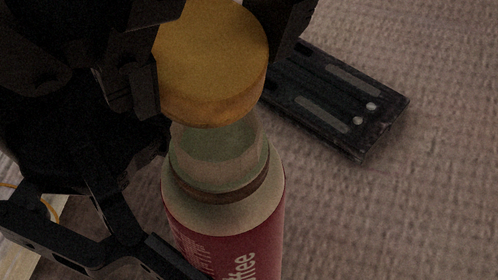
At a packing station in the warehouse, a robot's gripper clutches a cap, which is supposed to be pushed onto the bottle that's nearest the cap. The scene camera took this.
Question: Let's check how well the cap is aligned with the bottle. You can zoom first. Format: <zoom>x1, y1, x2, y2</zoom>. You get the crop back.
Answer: <zoom>100, 0, 320, 220</zoom>
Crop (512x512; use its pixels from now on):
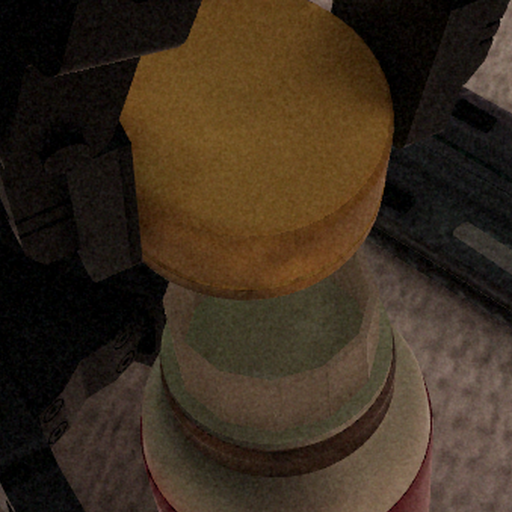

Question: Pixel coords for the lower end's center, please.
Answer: (243, 172)

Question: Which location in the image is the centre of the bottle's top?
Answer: (271, 296)

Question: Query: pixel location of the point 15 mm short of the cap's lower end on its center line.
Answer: (246, 117)

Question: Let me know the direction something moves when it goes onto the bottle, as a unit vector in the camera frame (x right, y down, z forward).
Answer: [0.02, 0.55, 0.83]

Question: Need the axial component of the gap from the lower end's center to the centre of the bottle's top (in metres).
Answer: 0.027 m

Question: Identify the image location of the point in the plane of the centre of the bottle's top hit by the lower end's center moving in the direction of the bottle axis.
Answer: (258, 283)

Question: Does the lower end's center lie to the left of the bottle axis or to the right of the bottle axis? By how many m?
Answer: left, 0.002 m

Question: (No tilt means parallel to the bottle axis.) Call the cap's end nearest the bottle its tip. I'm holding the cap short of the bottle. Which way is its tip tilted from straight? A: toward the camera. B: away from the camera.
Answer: B

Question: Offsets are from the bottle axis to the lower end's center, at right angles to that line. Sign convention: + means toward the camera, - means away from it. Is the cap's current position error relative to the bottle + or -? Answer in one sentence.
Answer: The error is -.
